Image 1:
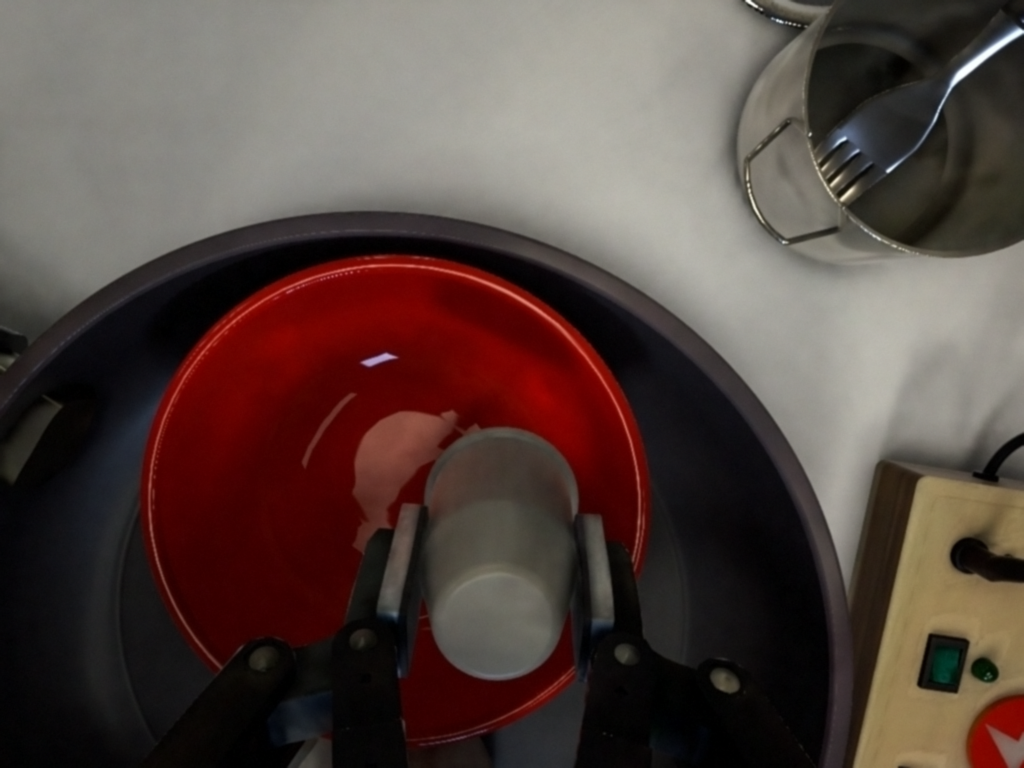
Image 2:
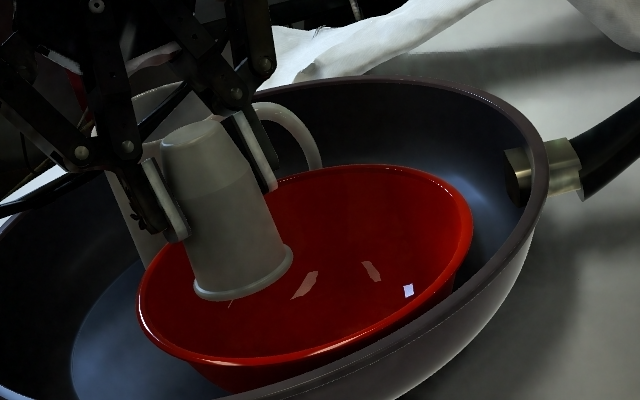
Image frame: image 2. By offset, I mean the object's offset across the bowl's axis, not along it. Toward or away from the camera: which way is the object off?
Toward the camera
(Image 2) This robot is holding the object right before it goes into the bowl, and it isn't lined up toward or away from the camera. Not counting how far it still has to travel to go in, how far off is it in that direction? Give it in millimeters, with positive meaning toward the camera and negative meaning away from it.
+20.0 mm
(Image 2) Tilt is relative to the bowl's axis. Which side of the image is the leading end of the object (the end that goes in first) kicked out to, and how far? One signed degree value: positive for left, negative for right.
-2°
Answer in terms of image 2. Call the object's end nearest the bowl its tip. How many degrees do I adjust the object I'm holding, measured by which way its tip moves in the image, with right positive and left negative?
-2°
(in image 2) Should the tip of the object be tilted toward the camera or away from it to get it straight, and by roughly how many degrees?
Away from the camera, 7°
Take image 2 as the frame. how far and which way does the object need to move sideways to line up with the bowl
27.5 mm right
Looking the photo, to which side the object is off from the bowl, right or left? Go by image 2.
Left
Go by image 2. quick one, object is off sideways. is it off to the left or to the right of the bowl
to the left
